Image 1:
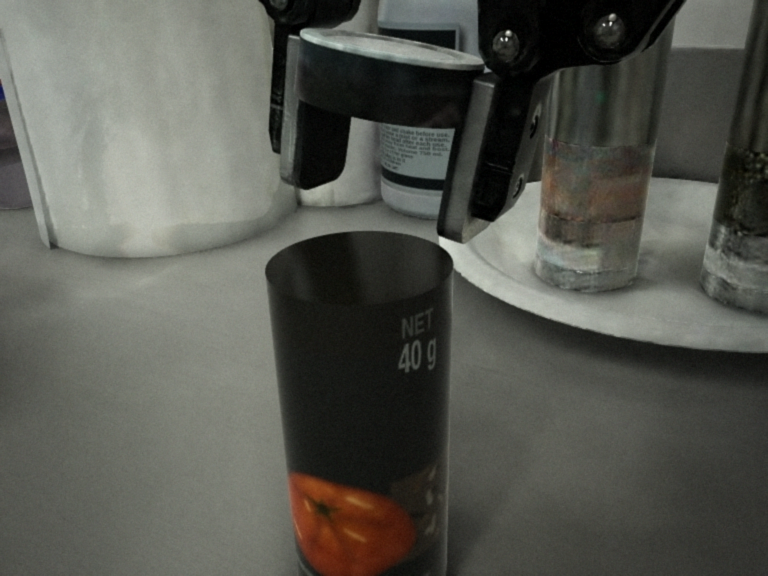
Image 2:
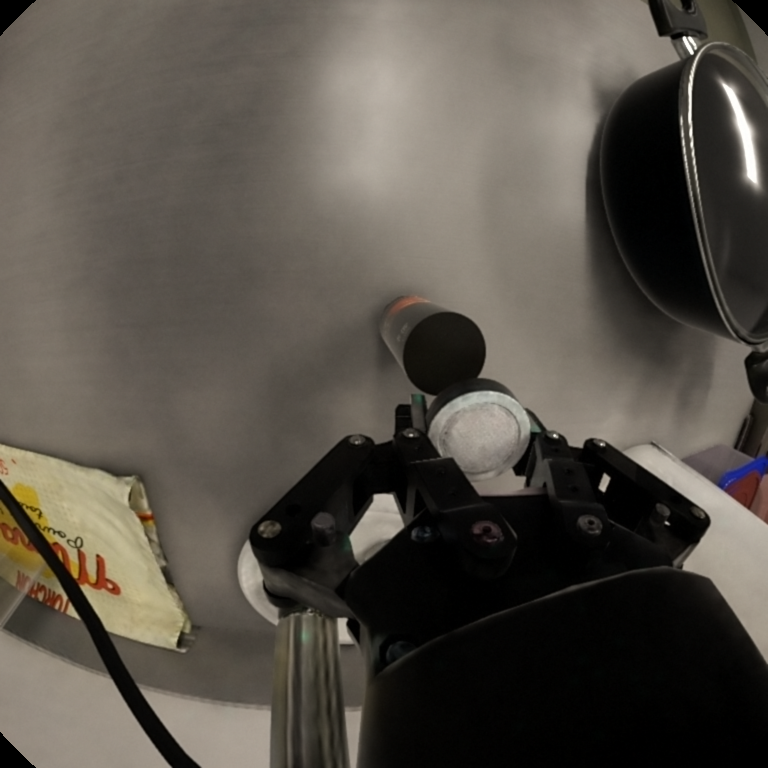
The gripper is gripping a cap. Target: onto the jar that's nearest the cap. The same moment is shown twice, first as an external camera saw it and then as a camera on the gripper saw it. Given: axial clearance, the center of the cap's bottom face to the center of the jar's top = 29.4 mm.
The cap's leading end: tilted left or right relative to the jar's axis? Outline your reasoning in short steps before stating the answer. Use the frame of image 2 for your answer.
Leading end at [473, 424]
10 mm back along its center line: [478, 437]
If it were straight, that would be at [482, 435]
The difference has a component of 3.9 px left
At about 2.41 px/mm, that's 3.9 / 2.41 = 1.6 mm
Its back end leans asin(1.6 / 10) = 9° that way, so its leading end points right
=> Right
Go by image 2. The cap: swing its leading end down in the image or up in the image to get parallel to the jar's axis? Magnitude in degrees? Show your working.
Leading end at [473, 424]
10 mm back along its center line: [478, 437]
If it were straight, that would be at [482, 435]
The difference has a component of 2.0 px down in the image
At about 2.35 px/mm, that's 2.0 / 2.35 = 0.9 mm
Its back end leans asin(0.9 / 10) = 5° that way, so its leading end points up in the image
=> Down, 5 degrees
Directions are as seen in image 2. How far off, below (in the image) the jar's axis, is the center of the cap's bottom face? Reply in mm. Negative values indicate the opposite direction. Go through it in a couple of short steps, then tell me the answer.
Leading end at [473, 424], jar at [445, 355]
Gap along the axis ≈ 29.4 mm
Pushed straight on, it lands at [452, 398]
Its miss has a component of 43.2 px down in the image
Scale that way ≈ 2.05 px/mm
Offset = 43.2 / 2.05 = 21.1 mm
=> 21.1
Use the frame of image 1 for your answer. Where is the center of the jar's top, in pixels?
[359, 263]
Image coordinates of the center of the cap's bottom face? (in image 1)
[384, 105]
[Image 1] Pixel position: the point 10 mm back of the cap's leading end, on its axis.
[391, 58]
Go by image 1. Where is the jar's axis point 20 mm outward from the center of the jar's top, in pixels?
[355, 171]
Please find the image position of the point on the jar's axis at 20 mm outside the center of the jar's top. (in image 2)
[460, 367]
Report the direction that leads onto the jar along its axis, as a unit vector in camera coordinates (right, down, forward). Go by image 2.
[-0.13, -0.32, 0.94]
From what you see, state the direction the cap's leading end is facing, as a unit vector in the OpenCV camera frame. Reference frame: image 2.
[0.03, -0.40, 0.92]
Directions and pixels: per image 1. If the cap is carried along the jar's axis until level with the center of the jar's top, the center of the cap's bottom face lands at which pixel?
[386, 229]
